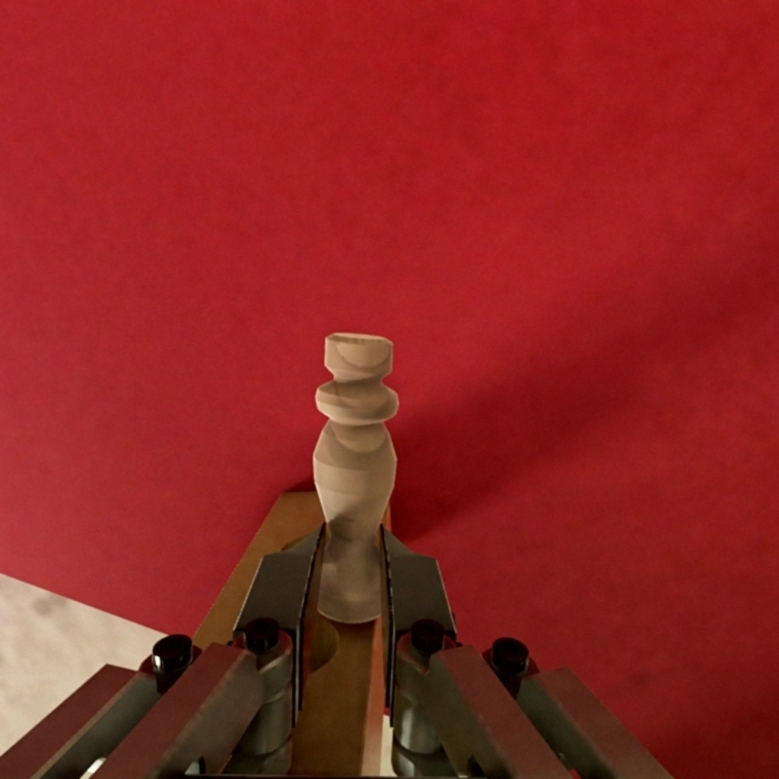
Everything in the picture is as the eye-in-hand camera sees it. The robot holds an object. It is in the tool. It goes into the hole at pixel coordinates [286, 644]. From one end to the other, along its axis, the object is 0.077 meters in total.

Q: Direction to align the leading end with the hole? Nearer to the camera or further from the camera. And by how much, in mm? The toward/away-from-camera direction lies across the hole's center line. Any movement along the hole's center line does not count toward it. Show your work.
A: Leading end at (349, 603), hole at (286, 644)
Gap along the axis ≈ 6.4 mm
Pushed straight in, it lands at (351, 622)
Its miss has a component of 10.9 px further from the camera
Scale that way ≈ 2.27 px/mm
Offset = 10.9 / 2.27 = 4.8 mm
=> 4.8 mm nearer

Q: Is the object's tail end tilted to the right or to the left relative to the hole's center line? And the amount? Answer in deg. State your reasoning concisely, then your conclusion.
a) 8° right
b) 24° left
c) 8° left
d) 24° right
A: Leading end at (349, 603)
50 mm back along its center line: (364, 437)
If it were straight, that would be at (337, 436)
The difference has a component of 26.2 px to the right
At about 3.7 px/mm, that's 26.2 / 3.7 = 7.1 mm
Its tail end leans asin(7.1 / 50) = 8° that way, so its leading end points to the left
=> a

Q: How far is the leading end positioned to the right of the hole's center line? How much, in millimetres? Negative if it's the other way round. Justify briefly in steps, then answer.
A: Leading end at (349, 603), hole at (286, 644)
Gap along the axis ≈ 6.4 mm
Pushed straight in, it lands at (351, 622)
Its miss has a component of 66.7 px to the right
Scale that way ≈ 3.59 px/mm
Offset = 66.7 / 3.59 = 18.6 mm
=> 18.6
